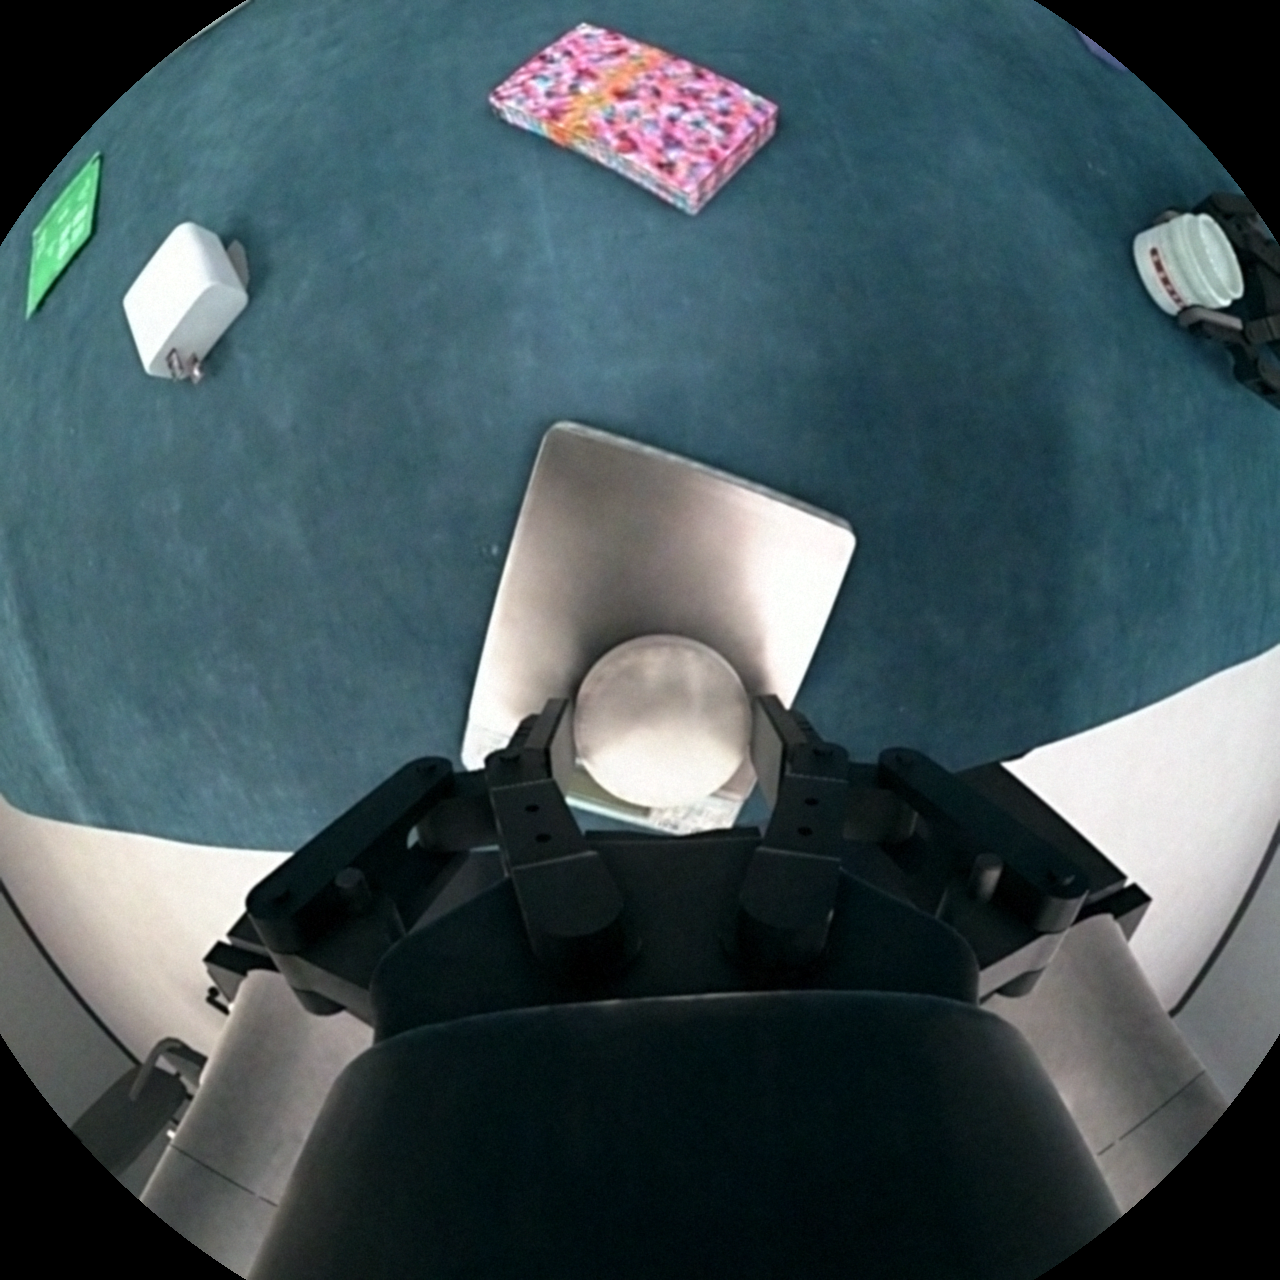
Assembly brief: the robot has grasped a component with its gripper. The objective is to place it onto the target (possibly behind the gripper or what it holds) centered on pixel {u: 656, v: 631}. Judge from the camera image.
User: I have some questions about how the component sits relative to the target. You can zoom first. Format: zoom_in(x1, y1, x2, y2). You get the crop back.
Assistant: zoom_in(330, 330, 1090, 1090)
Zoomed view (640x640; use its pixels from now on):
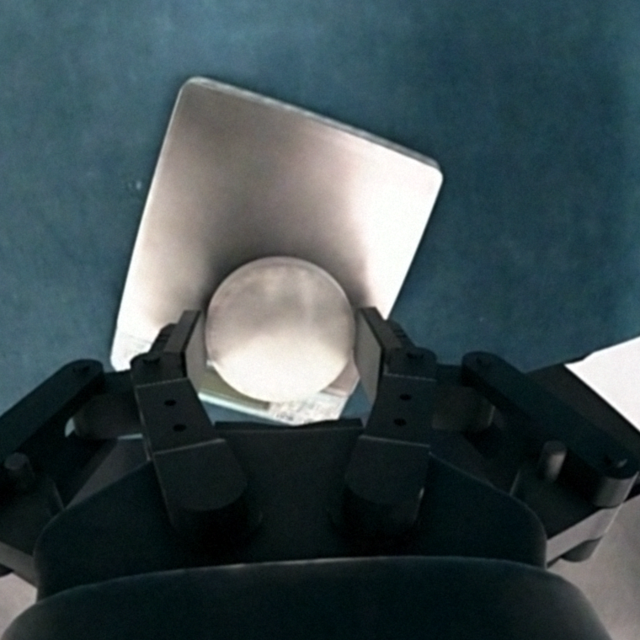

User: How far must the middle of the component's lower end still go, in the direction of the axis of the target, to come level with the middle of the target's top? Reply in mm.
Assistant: Hard to tell from nearly end-on: roughly 0 to 13 mm. A side view would settle it.

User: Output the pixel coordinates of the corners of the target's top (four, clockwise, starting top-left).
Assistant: (183, 77), (446, 171), (349, 400), (114, 330)

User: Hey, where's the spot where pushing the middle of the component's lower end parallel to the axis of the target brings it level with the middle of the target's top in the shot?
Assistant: (279, 325)

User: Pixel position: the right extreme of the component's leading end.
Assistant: (351, 319)

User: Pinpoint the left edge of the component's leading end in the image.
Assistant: (207, 333)

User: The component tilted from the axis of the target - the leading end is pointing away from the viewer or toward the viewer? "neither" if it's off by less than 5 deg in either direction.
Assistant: neither

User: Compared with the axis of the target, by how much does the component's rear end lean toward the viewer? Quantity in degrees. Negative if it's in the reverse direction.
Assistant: 1

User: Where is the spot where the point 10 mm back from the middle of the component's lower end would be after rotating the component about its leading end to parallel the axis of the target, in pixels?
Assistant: (280, 338)

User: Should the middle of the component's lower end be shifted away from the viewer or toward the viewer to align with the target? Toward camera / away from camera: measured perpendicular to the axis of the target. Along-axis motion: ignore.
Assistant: Toward

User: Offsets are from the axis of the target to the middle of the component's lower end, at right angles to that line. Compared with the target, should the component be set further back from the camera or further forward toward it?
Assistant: Further forward

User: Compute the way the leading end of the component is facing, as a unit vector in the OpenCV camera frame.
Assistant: [0.00, -0.24, 0.97]

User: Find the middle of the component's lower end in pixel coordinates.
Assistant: (279, 327)

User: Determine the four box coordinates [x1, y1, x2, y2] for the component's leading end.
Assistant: [207, 256, 351, 389]

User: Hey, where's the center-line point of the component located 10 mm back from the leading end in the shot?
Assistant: (280, 337)

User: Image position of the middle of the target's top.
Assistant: (274, 253)

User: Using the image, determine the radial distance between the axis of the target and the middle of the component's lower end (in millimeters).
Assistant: 28.4
